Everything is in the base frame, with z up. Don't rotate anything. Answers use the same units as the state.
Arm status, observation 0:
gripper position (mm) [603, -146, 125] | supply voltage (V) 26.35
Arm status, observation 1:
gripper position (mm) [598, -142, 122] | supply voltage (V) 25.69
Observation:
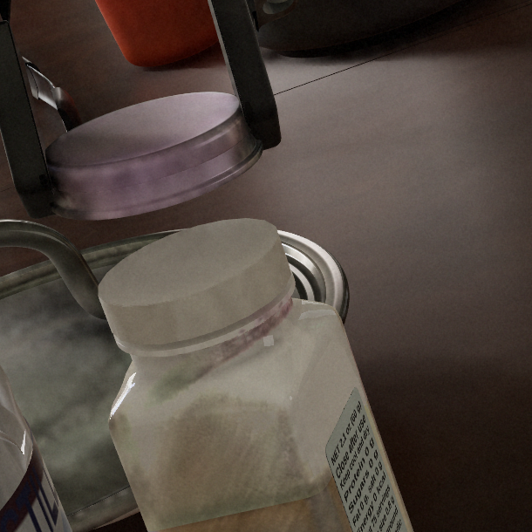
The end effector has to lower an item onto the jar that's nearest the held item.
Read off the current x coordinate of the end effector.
598
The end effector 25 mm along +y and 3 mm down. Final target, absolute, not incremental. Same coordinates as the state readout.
[598, -117, 119]
